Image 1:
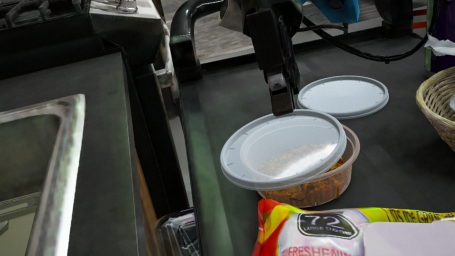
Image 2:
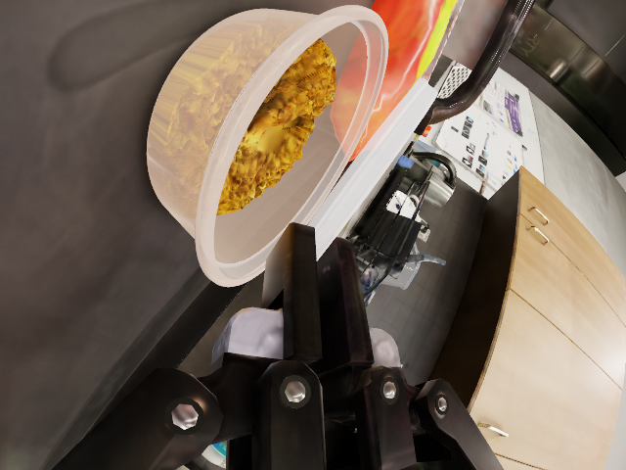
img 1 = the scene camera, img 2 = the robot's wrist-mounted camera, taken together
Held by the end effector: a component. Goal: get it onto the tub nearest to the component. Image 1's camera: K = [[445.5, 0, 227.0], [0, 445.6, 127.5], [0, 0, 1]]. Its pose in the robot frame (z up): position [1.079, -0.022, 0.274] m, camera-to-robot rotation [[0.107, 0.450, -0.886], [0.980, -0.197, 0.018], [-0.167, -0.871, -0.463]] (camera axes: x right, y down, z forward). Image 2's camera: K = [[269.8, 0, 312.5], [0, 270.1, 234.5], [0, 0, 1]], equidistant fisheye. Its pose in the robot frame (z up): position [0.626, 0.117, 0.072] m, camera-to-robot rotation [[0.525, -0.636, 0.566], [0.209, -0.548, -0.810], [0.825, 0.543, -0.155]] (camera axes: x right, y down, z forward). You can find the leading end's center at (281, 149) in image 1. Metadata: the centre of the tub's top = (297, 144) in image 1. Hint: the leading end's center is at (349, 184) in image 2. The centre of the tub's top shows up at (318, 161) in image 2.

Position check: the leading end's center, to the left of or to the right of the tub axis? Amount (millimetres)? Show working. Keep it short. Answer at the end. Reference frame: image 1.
Leading end at (281, 149), tub at (297, 144)
Gap along the axis ≈ 10.9 mm
Pushed straight on, it lands at (283, 158)
Its miss has a component of 16.3 px to the left
Scale that way ≈ 1.04 px/mm
Offset = 16.3 / 1.04 = 15.7 mm
So: Left, 15.7 mm
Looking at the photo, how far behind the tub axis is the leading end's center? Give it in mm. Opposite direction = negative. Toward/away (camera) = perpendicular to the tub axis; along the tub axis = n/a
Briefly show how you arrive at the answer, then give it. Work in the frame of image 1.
Image 1: leading end at (281, 149), tub at (297, 144)
Image 2: leading end at (349, 184), tub at (318, 161)
Let g be the gap along the axis, d the offset away from image 1's camera, and s the offset to the right in image 1
s ≈ -15.7 mm
In image 1 it looks -2.4 mm out along the axis: 0.86 g + 0.51 d + 0.01 s = -2.4
In image 2 it looks 18.1 mm out along the axis: 0.96 g - 0.24 d - 0.14 s = 18.1
Solving: g = 10.9 mm, d = -22.7 mm
So: -22.7
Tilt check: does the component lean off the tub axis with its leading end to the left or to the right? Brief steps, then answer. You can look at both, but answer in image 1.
Leading end at (281, 149)
10 mm back along its center line: (279, 140)
If it were straight, that would be at (280, 139)
The difference has a component of 1.4 px to the left
At about 1.08 px/mm, that's 1.4 / 1.08 = 1.3 mm
Its tail end leans asin(1.3 / 10) = 7° that way, so its leading end points to the right
So: Right
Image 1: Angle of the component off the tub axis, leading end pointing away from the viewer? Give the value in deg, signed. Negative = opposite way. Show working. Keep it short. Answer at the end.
Leading end at (281, 149)
10 mm back along its center line: (279, 140)
If it were straight, that would be at (280, 139)
The difference has a component of 0.2 px toward the viewer
At about 0.54 px/mm, that's 0.2 / 0.54 = 0.4 mm
Its tail end leans asin(0.4 / 10) = 2° that way, so its leading end points away from the viewer
So: 2
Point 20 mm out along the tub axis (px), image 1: (295, 127)
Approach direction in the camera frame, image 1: [0.17, 0.87, 0.46]
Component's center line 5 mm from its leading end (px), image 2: (357, 190)
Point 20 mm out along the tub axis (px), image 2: (363, 187)
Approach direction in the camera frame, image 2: [-0.83, -0.54, 0.15]
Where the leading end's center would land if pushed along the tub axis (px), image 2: (330, 172)
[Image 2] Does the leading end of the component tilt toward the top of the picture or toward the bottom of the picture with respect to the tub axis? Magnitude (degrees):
Up, 5°
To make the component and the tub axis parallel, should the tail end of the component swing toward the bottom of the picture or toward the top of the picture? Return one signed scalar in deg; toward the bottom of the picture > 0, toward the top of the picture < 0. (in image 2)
-5
